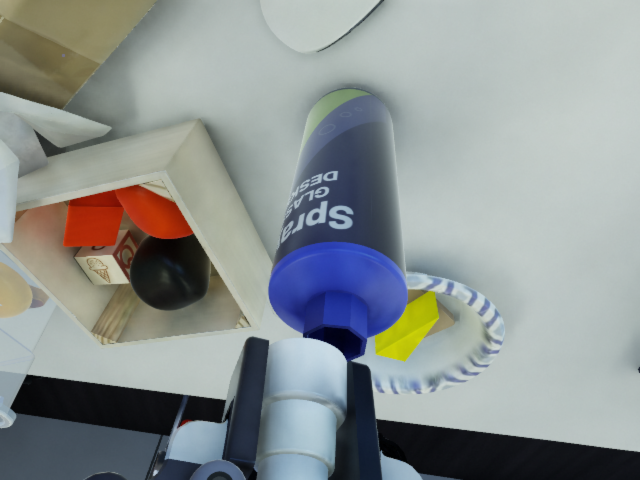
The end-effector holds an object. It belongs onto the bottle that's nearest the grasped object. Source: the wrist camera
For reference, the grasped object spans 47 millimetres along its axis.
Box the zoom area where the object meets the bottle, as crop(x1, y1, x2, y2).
crop(190, 210, 460, 480)
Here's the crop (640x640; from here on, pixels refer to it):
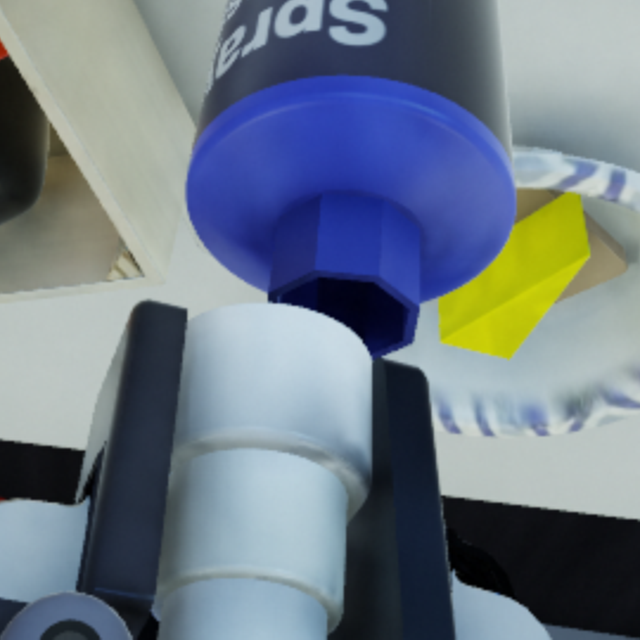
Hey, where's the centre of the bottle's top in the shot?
(342, 319)
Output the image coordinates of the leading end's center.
(267, 364)
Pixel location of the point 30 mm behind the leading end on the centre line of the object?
(247, 605)
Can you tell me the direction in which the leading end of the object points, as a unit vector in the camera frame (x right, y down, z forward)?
[0.04, -0.65, 0.76]
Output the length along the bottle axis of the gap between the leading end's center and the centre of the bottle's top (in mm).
9.6 mm
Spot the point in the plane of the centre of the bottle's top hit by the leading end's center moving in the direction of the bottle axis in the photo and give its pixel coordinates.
(275, 304)
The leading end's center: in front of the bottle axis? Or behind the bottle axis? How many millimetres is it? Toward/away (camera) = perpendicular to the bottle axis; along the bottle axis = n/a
in front, 2.0 mm
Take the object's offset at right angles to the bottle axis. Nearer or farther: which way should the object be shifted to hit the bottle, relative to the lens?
Farther
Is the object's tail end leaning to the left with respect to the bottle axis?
no
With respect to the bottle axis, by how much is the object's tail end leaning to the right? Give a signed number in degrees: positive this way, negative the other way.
+2.2
